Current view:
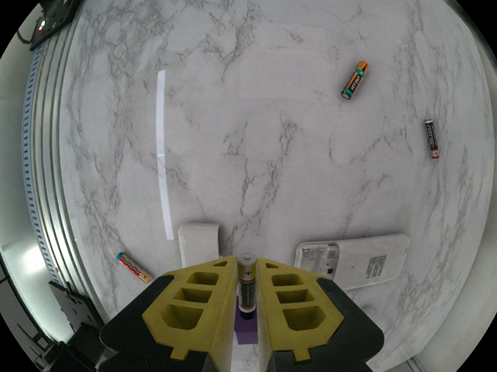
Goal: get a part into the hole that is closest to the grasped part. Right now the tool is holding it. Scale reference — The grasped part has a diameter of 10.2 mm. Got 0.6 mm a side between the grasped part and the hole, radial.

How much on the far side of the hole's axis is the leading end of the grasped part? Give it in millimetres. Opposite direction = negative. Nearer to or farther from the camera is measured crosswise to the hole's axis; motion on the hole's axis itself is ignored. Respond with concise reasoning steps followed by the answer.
Leading end at (247, 306), hole at (247, 312)
Gap along the axis ≈ 21.1 mm
Pushed straight in, it lands at (247, 316)
Its miss has a component of 4.2 px nearer to the camera
Scale that way ≈ 1.22 px/mm
Offset = 4.2 / 1.22 = 3.4 mm
Final answer: -3.4
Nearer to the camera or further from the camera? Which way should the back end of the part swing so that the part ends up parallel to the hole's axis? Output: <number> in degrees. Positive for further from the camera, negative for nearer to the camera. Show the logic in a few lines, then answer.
If it were straight, the part would be seen about 22° from end-on
It's seen about 33° from end-on
Its back end leans 33 - 22 = 11° further from the camera, so its leading end points nearer to the camera
Final answer: -11
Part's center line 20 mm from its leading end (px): (247, 287)
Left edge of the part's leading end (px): (239, 306)
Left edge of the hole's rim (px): (239, 312)
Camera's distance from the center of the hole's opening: 14.9 cm
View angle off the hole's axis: 20 degrees
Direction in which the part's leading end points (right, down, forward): [0.00, 0.93, 0.36]
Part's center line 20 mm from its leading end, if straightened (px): (247, 293)
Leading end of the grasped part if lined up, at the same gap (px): (247, 301)
